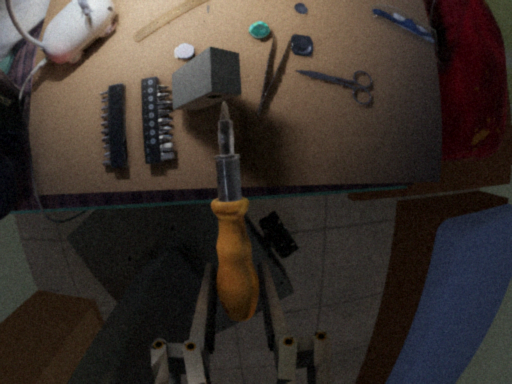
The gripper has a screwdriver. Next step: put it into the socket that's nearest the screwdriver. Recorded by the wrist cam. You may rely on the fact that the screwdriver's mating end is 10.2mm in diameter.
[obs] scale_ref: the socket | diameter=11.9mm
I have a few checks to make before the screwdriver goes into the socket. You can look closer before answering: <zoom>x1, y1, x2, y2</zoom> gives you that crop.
<zoom>180, 80, 280, 180</zoom>
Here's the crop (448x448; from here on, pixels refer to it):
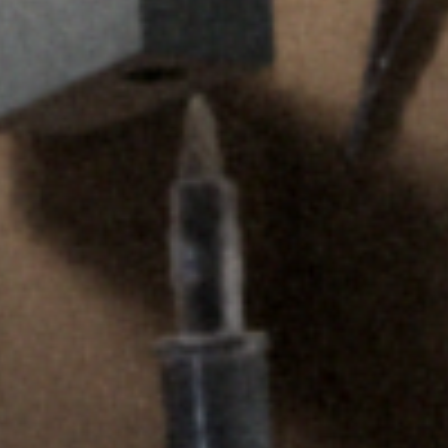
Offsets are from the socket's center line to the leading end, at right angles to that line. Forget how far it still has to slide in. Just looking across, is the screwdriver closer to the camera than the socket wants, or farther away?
closer
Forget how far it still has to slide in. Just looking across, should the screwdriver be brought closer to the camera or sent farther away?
farther away
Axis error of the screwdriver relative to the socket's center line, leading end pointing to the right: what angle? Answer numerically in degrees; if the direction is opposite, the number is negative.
1
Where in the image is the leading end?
(197, 95)
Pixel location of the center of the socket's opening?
(156, 75)
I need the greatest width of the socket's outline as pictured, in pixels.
69
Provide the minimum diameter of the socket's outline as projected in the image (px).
15
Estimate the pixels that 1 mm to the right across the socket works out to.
5.8
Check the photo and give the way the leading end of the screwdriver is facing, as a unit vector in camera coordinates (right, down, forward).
[-0.05, -0.98, -0.20]
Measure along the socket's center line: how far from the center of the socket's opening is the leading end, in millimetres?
8 mm
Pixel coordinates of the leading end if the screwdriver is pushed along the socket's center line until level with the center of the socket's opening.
(195, 50)
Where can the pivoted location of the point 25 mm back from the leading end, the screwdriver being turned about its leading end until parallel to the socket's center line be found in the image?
(207, 251)
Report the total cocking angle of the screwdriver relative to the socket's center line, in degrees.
1
